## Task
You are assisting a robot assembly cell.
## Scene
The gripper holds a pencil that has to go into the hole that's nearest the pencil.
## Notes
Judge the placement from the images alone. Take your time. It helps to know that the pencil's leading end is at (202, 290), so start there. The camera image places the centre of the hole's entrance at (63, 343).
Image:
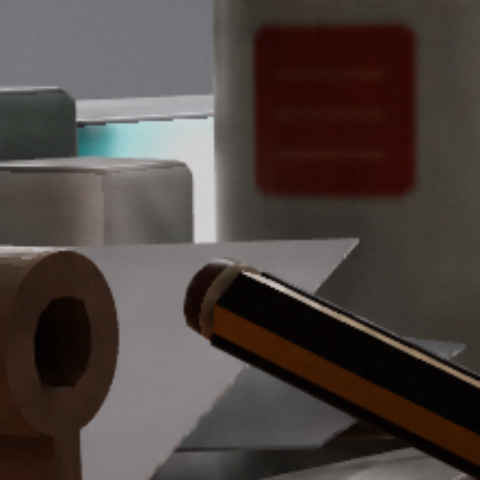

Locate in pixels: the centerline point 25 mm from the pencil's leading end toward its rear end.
(444, 410)
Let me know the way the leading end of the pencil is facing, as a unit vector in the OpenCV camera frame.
[-0.70, -0.40, 0.60]
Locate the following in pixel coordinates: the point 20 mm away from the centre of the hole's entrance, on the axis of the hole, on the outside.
(264, 356)
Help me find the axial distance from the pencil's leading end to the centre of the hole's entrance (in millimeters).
13.2 mm
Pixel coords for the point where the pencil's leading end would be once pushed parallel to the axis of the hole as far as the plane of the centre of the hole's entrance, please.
(71, 283)
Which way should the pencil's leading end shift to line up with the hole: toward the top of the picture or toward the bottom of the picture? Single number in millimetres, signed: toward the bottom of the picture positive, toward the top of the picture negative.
5.0
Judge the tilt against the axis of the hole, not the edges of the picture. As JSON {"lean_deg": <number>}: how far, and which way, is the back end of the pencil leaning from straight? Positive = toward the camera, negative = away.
{"lean_deg": 1.9}
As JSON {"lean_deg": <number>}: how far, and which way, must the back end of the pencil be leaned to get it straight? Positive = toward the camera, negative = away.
{"lean_deg": -1.9}
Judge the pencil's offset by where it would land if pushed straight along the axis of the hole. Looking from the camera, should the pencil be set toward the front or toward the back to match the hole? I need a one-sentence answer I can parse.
It should be set toward the front.
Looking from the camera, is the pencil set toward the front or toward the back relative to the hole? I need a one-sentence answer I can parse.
It is set toward the back.
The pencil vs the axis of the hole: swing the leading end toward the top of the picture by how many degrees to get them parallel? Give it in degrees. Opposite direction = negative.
-19.1
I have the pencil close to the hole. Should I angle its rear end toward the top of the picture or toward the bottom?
Top
